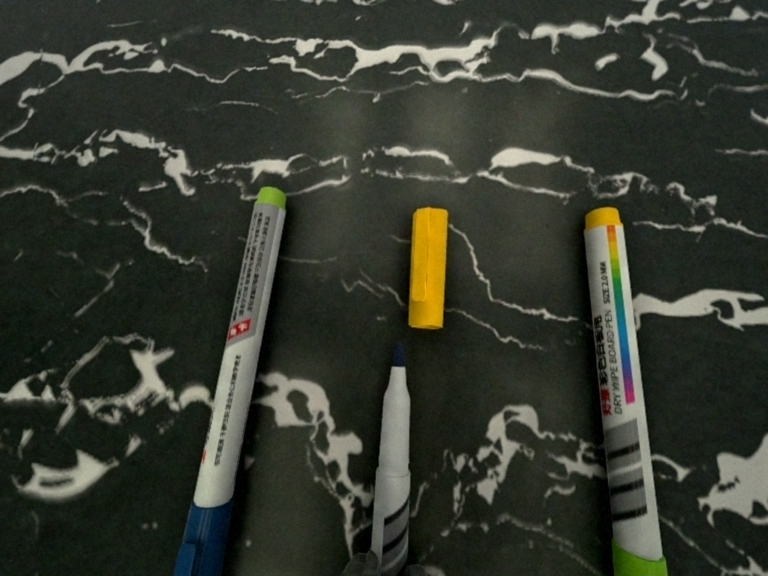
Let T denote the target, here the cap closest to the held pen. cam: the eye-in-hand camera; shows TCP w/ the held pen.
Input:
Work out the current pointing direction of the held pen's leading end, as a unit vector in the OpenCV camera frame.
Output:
[0.06, -0.97, 0.22]
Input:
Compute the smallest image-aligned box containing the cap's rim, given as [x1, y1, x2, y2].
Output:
[410, 324, 439, 328]
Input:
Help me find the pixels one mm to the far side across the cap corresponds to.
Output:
0.3
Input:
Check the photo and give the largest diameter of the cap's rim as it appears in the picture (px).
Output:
29 px
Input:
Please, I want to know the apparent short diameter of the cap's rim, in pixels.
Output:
3 px
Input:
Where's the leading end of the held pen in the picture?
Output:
[399, 342]
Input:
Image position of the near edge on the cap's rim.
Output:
[425, 325]
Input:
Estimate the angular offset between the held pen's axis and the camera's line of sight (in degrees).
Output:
88 degrees
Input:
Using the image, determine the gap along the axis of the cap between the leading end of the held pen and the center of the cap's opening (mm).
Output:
6 mm
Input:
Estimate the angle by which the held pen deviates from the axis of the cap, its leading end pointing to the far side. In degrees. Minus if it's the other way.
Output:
0
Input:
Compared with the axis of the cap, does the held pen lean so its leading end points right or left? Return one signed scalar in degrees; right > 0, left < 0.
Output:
-1
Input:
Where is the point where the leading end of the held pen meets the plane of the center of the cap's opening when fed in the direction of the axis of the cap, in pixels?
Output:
[400, 325]
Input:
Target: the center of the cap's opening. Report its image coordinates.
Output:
[425, 326]
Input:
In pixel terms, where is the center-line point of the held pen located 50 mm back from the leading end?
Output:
[390, 521]
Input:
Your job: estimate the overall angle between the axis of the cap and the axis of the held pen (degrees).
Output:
1 degree
